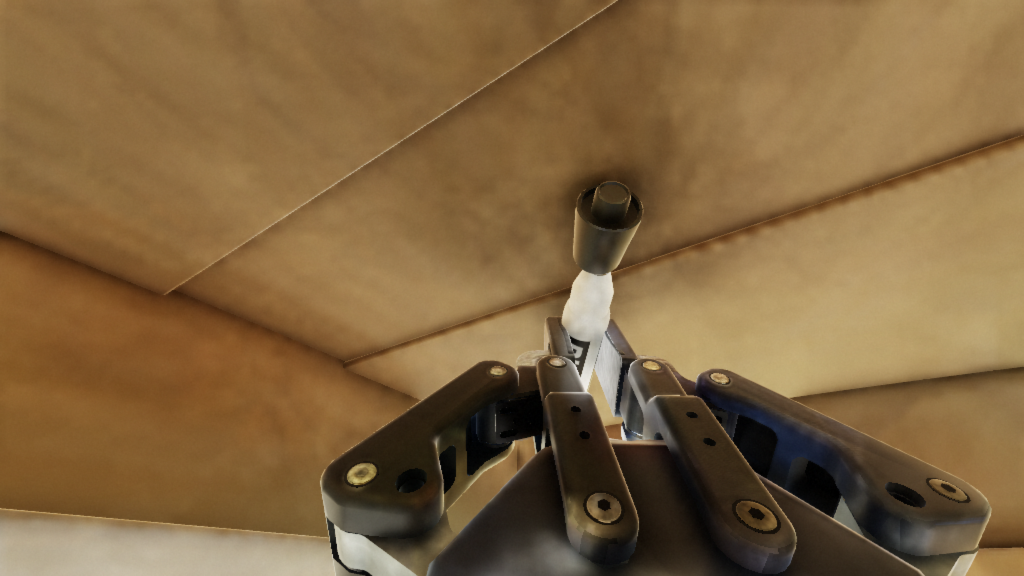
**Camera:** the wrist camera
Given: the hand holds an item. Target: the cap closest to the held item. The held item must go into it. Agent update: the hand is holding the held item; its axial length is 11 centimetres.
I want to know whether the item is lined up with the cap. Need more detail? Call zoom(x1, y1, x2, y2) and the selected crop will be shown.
zoom(510, 190, 680, 360)
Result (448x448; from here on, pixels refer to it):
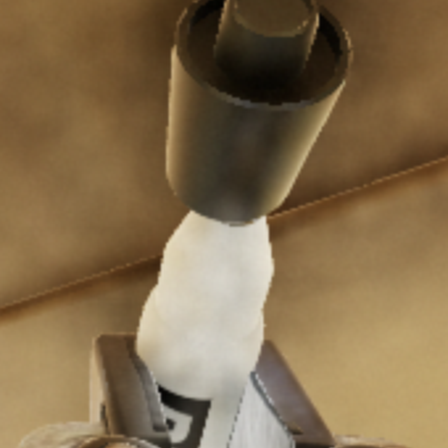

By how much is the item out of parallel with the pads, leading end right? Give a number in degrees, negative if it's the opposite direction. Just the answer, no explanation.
0

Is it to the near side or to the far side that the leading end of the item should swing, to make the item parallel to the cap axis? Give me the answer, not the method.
near side

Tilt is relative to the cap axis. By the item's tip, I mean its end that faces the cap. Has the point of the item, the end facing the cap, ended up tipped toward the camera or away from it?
Away from it

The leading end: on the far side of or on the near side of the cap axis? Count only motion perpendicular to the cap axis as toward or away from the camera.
near side

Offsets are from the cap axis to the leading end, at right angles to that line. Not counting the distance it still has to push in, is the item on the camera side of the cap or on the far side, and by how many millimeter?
On the camera side, 1.7 mm.
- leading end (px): [232, 204]
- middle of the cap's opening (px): [227, 174]
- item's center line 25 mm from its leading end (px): [199, 335]
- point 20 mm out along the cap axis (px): [202, 264]
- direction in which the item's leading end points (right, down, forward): [0.04, -0.71, -0.70]
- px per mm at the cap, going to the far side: 6.1
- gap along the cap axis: 3.5 mm
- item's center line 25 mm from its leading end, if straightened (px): [202, 309]
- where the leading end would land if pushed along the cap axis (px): [237, 187]
